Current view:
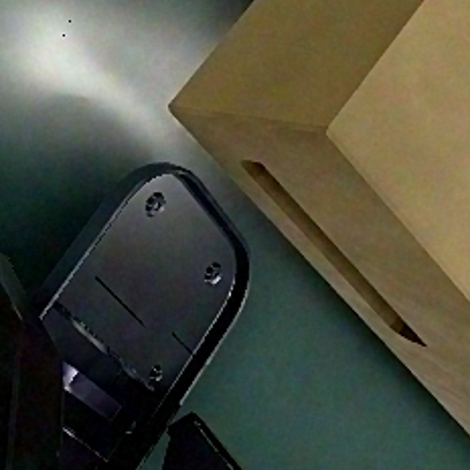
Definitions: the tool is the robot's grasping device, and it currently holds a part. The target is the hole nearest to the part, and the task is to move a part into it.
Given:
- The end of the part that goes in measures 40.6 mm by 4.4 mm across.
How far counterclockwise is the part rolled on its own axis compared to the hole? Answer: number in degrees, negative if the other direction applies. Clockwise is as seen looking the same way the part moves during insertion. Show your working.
Across its leading end, its midline runs from (204, 201) to (223, 210)
Matched to the hole, that would run from (206, 203) to (221, 207)
So it's rolled about 20° clockwise
=> -20
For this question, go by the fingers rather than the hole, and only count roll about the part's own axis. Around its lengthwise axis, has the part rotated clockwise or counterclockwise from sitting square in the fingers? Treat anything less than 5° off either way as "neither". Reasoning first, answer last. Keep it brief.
Across its leading end, its midline runs from (204, 201) to (223, 210)
Square in the fingers, that would run from (206, 204) to (221, 207)
So it's rolled about 21° clockwise
=> Clockwise
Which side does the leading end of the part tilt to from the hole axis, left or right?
Left
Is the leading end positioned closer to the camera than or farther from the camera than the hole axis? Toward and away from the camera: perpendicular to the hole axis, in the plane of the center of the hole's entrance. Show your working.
Leading end at (213, 205), hole at (333, 255)
Gap along the axis ≈ 2.8 mm
Pushed straight in, it lands at (224, 192)
Its miss has a component of 15.2 px farther from the camera
Scale that way ≈ 1.74 px/mm
Offset = 15.2 / 1.74 = 8.7 mm
=> Farther
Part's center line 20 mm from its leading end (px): (142, 309)
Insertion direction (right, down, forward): [0.64, -0.73, 0.25]
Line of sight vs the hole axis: 74°
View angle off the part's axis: 76°
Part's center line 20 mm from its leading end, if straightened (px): (136, 304)
